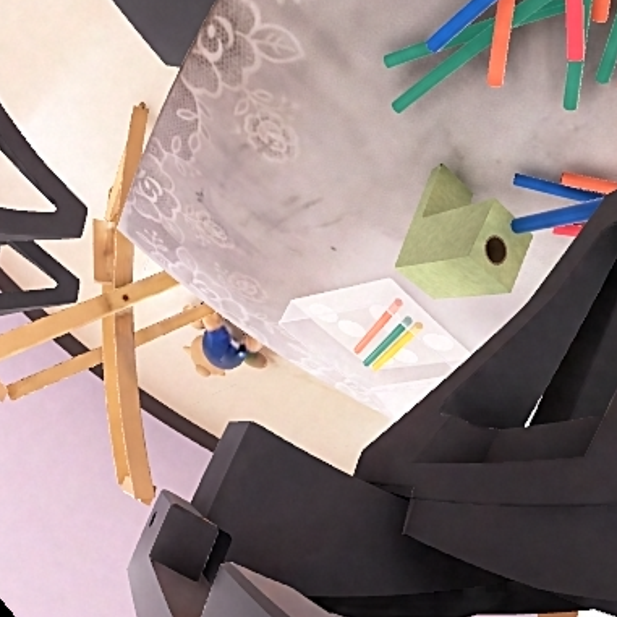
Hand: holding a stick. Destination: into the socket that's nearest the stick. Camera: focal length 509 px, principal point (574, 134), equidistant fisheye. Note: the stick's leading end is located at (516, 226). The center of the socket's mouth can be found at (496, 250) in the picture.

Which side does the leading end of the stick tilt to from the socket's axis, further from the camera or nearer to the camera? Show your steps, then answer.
If it were straight, the stick would be seen about 46° from end-on
It's seen about 35° from end-on
Its rear end leans 46 - 35 = 11° nearer to the camera, so its leading end points further from the camera
Answer: further

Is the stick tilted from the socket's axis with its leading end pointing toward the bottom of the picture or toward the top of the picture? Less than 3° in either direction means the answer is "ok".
ok

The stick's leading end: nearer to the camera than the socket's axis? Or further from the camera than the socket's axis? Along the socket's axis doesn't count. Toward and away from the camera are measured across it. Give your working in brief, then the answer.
Leading end at (516, 226), socket at (496, 250)
Gap along the axis ≈ 0.5 mm
Pushed straight in, it lands at (515, 226)
Its miss has a component of 24.0 px further from the camera
Scale that way ≈ 2.44 px/mm
Offset = 24.0 / 2.44 = 9.8 mm
Answer: further
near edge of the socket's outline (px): (486, 252)
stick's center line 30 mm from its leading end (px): (583, 212)
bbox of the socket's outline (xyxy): [486, 237, 505, 263]
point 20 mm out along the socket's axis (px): (548, 240)
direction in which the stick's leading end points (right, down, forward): [-0.64, 0.26, 0.72]
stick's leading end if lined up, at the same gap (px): (497, 249)
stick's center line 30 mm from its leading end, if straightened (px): (598, 207)
